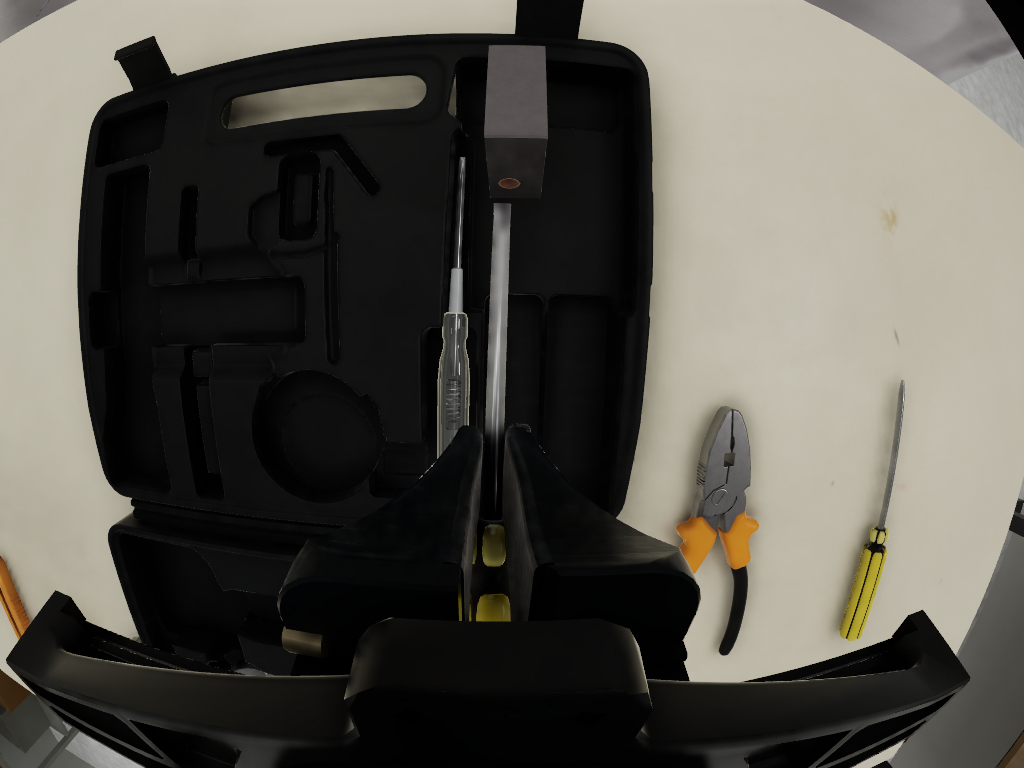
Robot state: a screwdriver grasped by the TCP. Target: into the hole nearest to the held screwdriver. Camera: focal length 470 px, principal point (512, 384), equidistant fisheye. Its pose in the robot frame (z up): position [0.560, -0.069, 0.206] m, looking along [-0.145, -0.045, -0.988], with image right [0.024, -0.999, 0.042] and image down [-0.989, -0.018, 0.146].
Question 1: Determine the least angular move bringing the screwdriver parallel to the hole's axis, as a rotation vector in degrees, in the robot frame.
[0, -3, 1]

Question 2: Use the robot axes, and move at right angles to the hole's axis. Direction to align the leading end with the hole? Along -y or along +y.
-y

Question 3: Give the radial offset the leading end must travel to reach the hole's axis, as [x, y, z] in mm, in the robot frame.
[0.0, -1.9, 0.1]

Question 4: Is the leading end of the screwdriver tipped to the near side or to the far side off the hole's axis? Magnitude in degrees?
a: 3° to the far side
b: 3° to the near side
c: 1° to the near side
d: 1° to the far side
a

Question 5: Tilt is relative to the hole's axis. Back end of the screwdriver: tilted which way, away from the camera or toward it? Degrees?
Toward the camera, 3°

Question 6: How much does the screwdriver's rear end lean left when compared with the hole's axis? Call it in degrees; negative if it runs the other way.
+1

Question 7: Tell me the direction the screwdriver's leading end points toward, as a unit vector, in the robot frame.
[0.96, -0.01, -0.29]
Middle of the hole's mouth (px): (509, 183)
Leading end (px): (502, 204)
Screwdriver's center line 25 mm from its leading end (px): (499, 280)
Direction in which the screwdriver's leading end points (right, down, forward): [0.03, -0.99, 0.15]
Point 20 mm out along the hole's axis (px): (508, 242)
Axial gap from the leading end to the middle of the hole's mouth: 7.2 mm
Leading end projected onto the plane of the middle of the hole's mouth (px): (502, 183)
